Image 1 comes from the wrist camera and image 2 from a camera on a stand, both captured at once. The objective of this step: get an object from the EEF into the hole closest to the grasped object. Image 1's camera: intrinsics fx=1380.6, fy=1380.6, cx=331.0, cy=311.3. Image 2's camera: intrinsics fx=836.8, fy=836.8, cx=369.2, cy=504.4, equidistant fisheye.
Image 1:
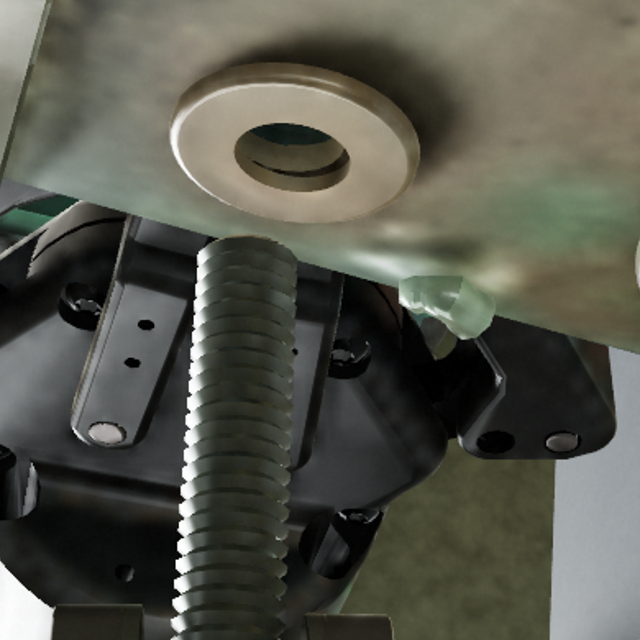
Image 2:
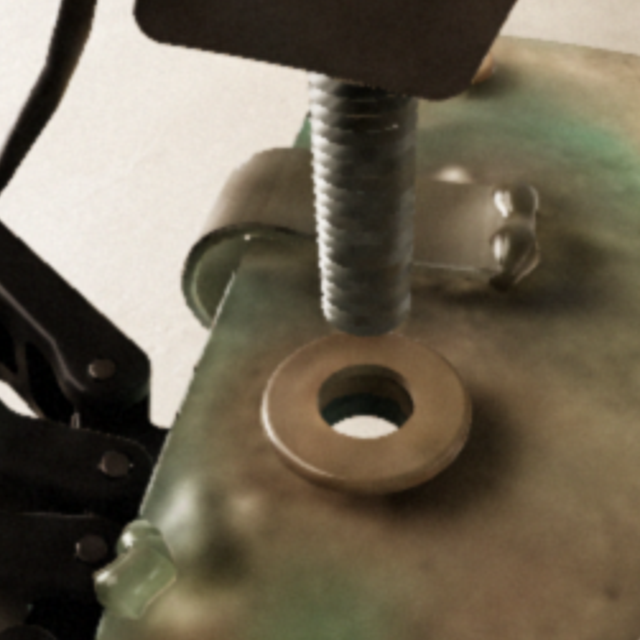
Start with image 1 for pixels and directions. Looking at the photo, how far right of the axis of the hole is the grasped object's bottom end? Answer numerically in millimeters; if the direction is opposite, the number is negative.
-2.6

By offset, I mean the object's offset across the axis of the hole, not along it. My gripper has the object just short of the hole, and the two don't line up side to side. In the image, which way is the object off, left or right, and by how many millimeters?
Left, 2.6 mm

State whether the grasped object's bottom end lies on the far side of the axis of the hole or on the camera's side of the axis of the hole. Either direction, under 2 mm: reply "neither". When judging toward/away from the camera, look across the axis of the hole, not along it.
neither

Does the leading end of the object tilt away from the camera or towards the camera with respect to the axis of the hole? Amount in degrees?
1° towards

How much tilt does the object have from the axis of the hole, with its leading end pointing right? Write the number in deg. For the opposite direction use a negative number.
-6

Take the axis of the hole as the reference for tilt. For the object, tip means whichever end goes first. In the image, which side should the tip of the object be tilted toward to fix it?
Right
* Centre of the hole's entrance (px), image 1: (292, 158)
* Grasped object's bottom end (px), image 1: (248, 254)
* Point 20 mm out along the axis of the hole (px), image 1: (264, 343)
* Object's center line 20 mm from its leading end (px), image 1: (237, 461)
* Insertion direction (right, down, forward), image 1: [0.11, -0.87, 0.48]
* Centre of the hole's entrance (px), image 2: (366, 399)
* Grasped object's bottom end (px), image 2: (366, 308)
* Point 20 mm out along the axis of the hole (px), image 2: (366, 261)
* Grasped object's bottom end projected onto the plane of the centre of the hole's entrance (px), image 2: (366, 382)
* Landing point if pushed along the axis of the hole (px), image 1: (265, 152)
